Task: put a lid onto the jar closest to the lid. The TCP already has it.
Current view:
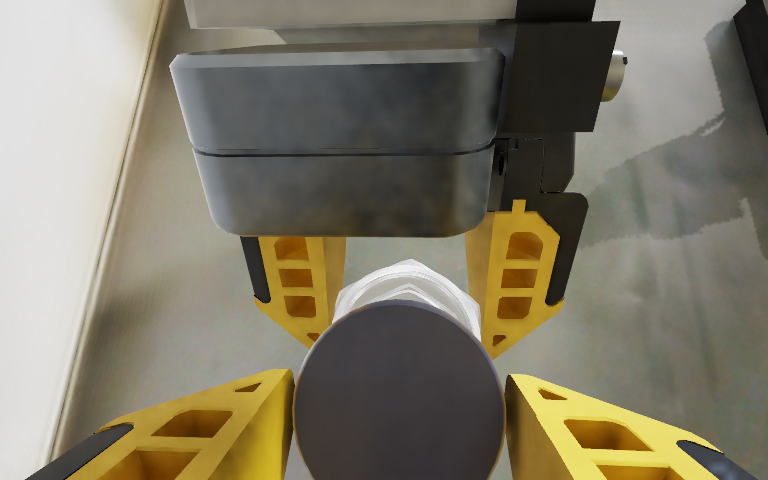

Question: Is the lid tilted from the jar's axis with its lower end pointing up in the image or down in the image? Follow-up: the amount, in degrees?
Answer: up, 4 degrees

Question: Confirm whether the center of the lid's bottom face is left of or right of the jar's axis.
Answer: left

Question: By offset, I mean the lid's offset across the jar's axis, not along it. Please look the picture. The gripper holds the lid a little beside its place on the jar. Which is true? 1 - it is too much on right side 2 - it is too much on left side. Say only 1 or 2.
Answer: 2

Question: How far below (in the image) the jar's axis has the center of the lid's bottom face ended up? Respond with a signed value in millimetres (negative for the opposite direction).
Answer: 15
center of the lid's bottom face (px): [398, 400]
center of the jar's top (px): [404, 339]
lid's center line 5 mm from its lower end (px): [397, 405]
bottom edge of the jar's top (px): [405, 423]
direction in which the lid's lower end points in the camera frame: [0.07, 0.20, 0.98]

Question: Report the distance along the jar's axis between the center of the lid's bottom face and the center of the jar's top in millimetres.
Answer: Can't tell exactly when looking along the axis: about 7 to 19 mm. A look from the side would help.
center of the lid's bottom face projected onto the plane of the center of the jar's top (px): [398, 395]
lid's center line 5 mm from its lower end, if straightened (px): [398, 403]
